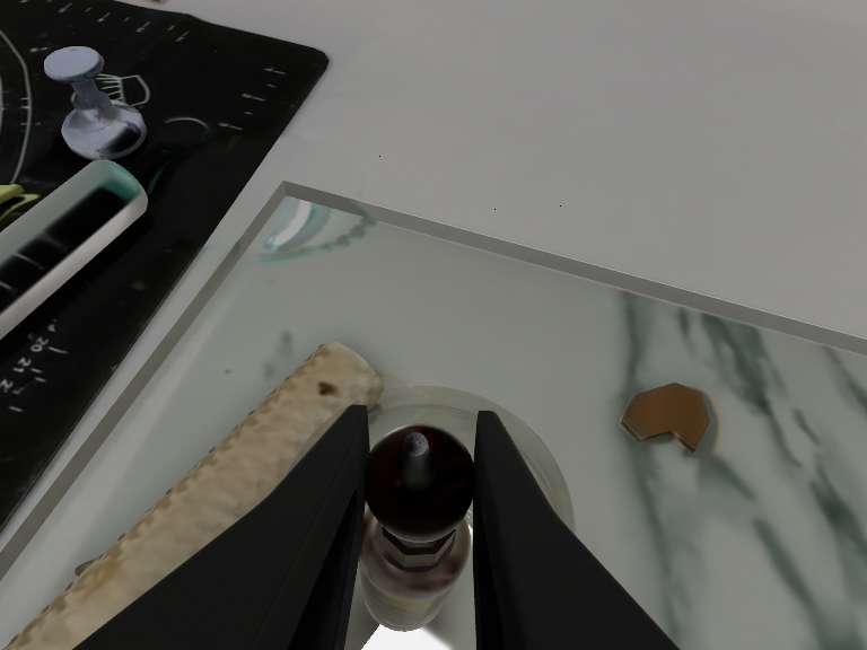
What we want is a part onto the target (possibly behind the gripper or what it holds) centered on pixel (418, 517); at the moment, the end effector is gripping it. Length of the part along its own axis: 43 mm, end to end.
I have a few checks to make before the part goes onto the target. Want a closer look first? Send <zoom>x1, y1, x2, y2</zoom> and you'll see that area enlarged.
<zoom>260, 250, 620, 610</zoom>
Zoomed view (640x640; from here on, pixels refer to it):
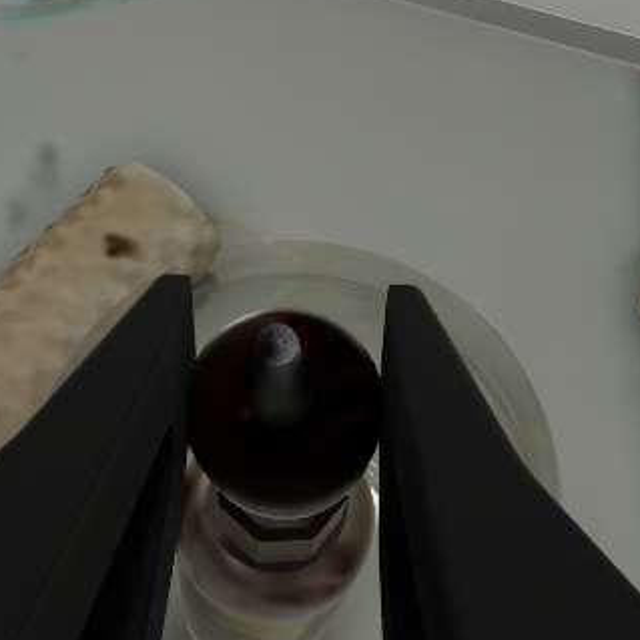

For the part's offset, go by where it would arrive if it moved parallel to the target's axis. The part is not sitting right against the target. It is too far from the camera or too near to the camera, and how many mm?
Too far from the camera, by 4.0 mm.

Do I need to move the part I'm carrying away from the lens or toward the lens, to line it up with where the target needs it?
I need to move it toward the lens.

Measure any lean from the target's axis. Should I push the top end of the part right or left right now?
Right

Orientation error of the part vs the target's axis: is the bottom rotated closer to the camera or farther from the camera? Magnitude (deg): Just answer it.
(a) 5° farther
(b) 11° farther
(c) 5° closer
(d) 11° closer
b

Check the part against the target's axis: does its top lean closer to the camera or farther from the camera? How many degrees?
11° closer
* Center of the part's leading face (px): (286, 425)
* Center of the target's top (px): (282, 473)
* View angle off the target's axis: 16°
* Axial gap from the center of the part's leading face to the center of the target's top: 5.0 mm
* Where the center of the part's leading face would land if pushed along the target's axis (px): (283, 439)
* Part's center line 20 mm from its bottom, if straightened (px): (296, 357)
